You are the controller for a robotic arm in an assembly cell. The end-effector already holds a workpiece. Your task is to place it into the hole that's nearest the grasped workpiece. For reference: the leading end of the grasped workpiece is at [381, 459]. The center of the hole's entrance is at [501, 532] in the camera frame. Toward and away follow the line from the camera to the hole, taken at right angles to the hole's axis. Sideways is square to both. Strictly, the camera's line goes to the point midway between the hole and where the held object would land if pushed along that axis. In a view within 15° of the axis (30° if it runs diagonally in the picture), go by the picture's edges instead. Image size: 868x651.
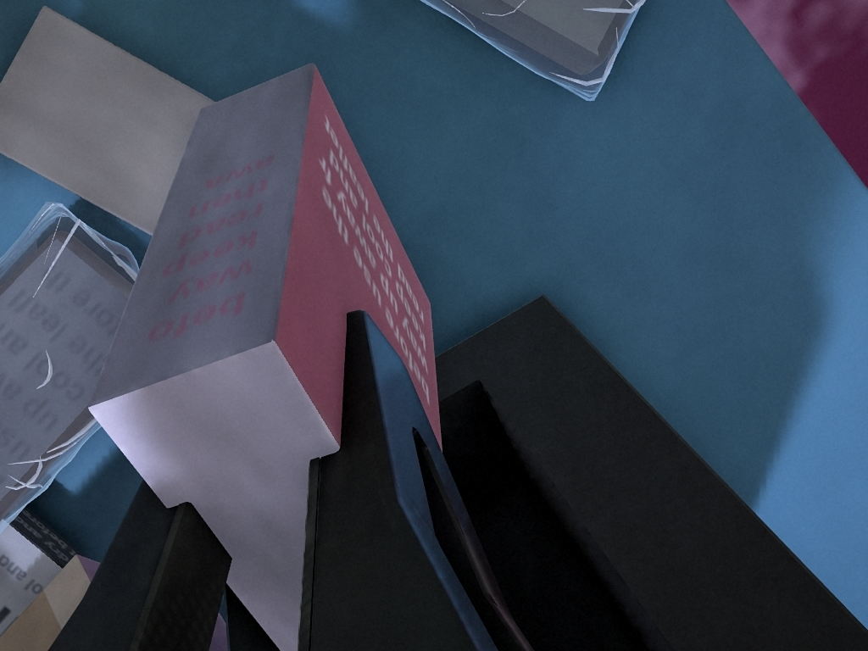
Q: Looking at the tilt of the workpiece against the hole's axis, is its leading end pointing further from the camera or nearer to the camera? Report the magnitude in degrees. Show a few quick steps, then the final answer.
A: Leading end at [381, 459]
30 mm back along its center line: [289, 302]
If it were straight, that would be at [285, 306]
The difference has a component of 2.3 px further from the camera
At about 3.83 px/mm, that's 2.3 / 3.83 = 0.6 mm
Its back end leans asin(0.6 / 30) = 1° that way, so its leading end points nearer to the camera
Final answer: nearer, 1°
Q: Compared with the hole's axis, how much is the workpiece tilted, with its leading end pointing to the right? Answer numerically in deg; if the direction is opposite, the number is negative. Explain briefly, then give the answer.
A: Leading end at [381, 459]
30 mm back along its center line: [289, 302]
If it were straight, that would be at [285, 306]
The difference has a component of 5.3 px to the right
At about 7.82 px/mm, that's 5.3 / 7.82 = 0.7 mm
Its back end leans asin(0.7 / 30) = 1° that way, so its leading end points to the left
Final answer: -1
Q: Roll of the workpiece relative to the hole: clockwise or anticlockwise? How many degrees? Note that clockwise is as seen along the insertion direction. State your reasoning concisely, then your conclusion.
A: Across its leading end, its midline runs from [321, 479] to [442, 439]
Matched to the hole, that would run from [323, 492] to [438, 427]
So it's rolled about 17° clockwise
Final answer: clockwise, 17°
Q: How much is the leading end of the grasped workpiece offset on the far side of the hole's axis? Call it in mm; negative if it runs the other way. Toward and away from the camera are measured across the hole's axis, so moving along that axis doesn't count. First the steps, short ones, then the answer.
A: Leading end at [381, 459], hole at [501, 532]
Gap along the axis ≈ 26.6 mm
Pushed straight in, it lands at [448, 567]
Its miss has a component of 1.9 px nearer to the camera
Scale that way ≈ 4.63 px/mm
Offset = 1.9 / 4.63 = 0.4 mm
Final answer: -0.4
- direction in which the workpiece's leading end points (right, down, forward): [0.37, 0.75, 0.55]
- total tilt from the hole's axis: 2°
